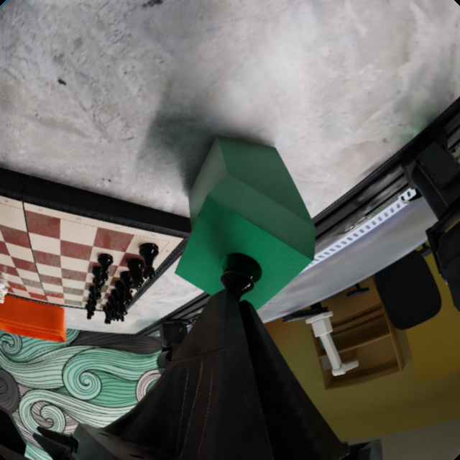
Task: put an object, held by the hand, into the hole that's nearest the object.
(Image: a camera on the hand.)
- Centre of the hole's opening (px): (241, 269)
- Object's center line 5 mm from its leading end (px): (236, 284)
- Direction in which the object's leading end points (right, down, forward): [0.26, -0.76, 0.60]
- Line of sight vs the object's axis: 64°
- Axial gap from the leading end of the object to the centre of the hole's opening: 3.4 mm
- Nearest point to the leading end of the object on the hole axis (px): (239, 274)

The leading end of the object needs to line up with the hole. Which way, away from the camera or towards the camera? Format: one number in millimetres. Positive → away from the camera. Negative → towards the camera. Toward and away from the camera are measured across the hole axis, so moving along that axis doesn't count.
-0.4

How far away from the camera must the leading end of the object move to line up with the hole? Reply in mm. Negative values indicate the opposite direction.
-0.4

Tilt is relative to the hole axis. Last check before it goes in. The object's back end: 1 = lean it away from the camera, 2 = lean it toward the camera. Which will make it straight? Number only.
2

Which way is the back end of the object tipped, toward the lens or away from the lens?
Away from the lens
